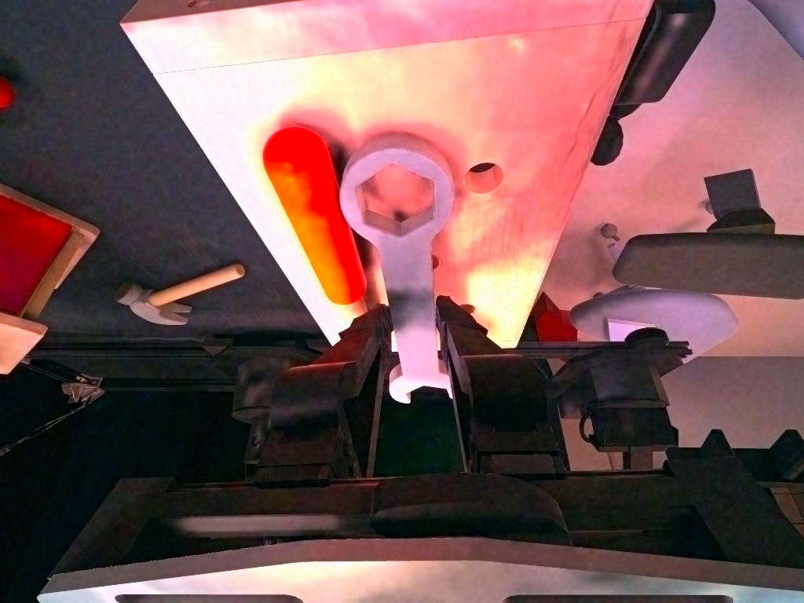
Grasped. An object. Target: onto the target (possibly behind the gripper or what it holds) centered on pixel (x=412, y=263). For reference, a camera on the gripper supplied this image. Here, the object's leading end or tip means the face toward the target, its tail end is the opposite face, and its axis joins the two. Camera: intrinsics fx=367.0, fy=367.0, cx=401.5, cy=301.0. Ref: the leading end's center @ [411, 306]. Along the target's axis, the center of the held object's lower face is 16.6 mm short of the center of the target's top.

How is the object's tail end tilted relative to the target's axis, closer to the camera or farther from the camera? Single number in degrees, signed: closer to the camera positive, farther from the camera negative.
10

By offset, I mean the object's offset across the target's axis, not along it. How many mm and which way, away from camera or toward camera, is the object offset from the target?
11 mm away from the camera.

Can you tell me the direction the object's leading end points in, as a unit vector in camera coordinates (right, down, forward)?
[0.01, -0.75, 0.66]

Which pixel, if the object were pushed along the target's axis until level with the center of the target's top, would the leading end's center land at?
[411, 277]

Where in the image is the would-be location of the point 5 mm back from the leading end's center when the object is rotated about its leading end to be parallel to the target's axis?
[411, 316]
